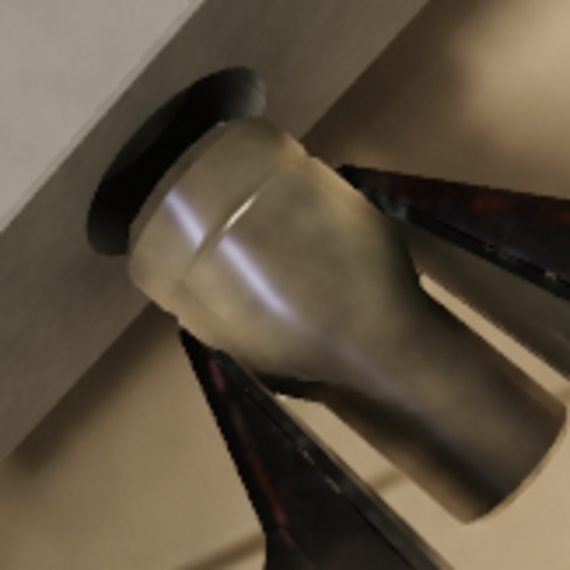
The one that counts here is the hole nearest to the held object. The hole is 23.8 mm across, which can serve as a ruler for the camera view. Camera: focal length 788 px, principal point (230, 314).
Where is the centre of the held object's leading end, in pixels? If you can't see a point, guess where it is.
(186, 190)

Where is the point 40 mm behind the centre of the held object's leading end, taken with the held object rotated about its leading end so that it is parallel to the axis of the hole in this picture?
(486, 482)

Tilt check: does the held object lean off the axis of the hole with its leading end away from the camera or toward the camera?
Toward

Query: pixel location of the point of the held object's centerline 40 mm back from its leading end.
(501, 455)

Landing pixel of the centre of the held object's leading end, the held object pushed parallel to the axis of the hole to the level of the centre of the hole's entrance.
(175, 179)

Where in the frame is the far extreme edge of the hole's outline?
(210, 198)

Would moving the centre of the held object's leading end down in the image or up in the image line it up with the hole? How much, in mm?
Up, 1 mm

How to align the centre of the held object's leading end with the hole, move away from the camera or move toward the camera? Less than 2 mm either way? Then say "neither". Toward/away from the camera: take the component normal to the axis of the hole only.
neither

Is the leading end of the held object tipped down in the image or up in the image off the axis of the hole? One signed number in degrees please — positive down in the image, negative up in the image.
4

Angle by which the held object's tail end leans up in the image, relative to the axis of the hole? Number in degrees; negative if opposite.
4

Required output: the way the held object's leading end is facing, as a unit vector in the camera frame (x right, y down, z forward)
[-0.75, -0.65, 0.14]

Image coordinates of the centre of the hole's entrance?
(180, 168)
